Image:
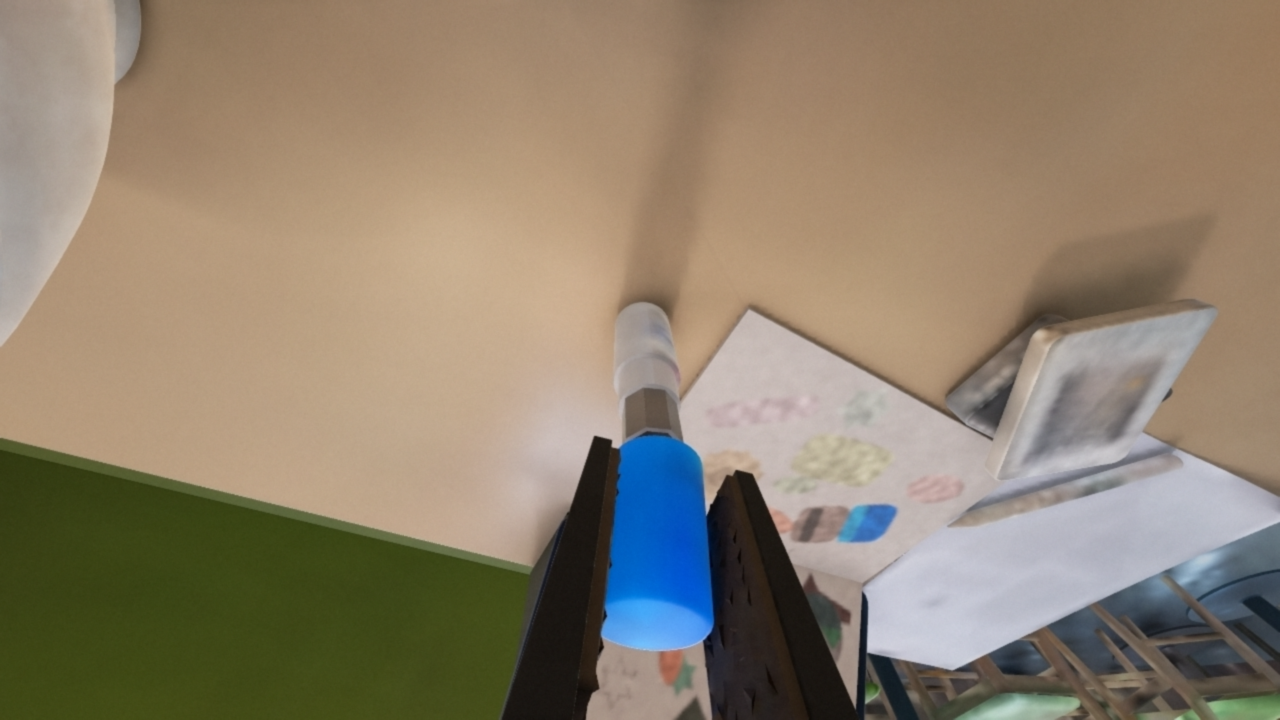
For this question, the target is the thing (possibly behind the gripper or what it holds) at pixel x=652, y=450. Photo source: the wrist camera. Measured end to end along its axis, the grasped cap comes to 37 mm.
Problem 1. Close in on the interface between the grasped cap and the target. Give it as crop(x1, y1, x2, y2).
crop(400, 280, 840, 720)
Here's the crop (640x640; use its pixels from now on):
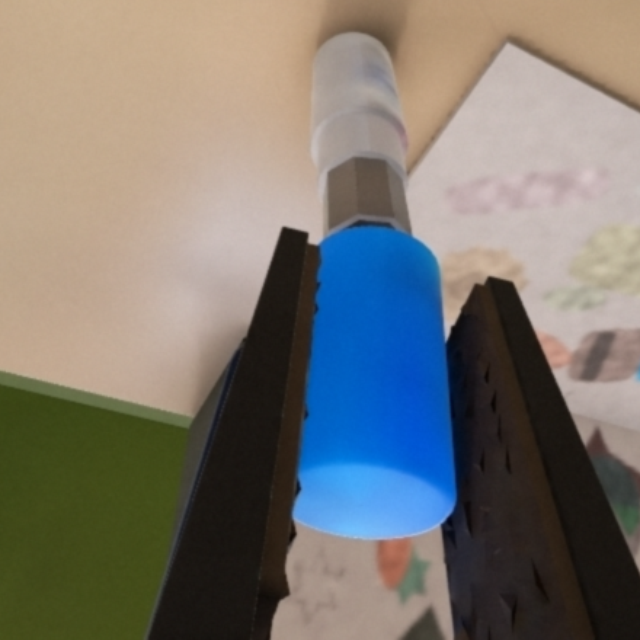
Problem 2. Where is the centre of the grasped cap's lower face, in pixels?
[373, 272]
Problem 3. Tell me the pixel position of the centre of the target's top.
[367, 247]
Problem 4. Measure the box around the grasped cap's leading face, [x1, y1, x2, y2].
[307, 225, 439, 313]
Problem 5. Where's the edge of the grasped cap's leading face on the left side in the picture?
[307, 272]
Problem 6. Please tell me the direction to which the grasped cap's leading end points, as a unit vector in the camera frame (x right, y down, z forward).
[0.07, -0.57, 0.82]
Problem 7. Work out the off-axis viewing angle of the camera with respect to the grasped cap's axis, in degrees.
50°
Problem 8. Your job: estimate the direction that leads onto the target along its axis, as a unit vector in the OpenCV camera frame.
[-0.04, -0.54, 0.84]
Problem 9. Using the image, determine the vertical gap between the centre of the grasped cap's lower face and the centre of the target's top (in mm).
13.3 mm
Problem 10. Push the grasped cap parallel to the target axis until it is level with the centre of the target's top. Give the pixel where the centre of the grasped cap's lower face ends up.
[368, 221]
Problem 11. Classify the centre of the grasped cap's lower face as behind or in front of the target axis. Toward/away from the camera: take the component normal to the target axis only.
In front
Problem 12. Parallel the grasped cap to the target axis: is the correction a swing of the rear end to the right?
Yes
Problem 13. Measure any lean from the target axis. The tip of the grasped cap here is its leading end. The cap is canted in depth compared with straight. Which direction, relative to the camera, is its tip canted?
Toward the camera
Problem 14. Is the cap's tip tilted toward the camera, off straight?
Yes.
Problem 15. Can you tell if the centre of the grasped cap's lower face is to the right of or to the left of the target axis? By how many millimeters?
Right, 0.5 mm
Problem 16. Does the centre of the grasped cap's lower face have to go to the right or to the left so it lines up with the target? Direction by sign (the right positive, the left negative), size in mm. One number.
-0.5
